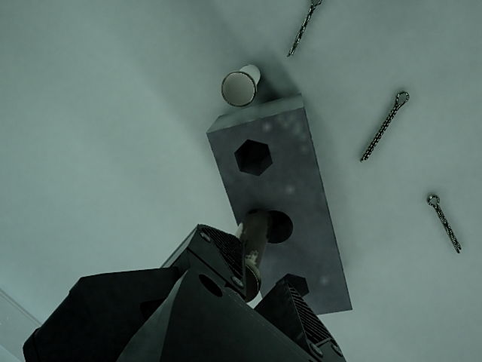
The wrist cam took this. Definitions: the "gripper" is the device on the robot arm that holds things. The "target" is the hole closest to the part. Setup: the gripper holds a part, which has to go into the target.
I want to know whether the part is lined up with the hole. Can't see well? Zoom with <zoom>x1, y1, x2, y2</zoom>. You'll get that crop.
<zoom>200, 170, 320, 290</zoom>
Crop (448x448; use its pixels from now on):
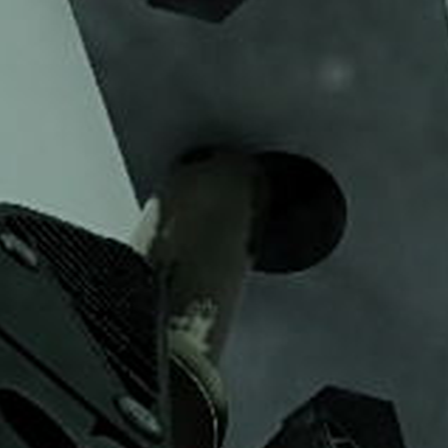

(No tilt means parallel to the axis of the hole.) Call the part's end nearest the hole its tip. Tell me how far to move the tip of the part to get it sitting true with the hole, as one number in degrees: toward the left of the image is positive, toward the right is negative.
7°

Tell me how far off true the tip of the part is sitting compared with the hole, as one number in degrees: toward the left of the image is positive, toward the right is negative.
-7°

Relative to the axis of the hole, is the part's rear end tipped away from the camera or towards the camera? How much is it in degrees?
Towards, 1 degree

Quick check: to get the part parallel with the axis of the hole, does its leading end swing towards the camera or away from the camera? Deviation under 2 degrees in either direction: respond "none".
none

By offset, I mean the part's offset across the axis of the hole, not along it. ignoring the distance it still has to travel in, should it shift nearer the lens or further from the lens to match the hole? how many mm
further from the lens, 3 mm

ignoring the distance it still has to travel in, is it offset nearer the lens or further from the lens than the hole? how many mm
nearer the lens, 3 mm

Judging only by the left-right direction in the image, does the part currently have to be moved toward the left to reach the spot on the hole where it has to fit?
No

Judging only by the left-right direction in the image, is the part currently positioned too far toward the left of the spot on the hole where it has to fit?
Yes
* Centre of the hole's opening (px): (276, 213)
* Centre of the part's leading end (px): (215, 195)
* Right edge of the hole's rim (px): (346, 222)
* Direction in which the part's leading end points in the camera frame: [0.23, -0.34, 0.91]
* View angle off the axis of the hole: 29 degrees
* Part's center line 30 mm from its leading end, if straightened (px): (200, 291)
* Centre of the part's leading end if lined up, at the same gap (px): (275, 218)
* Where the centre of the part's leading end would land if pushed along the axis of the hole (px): (216, 190)
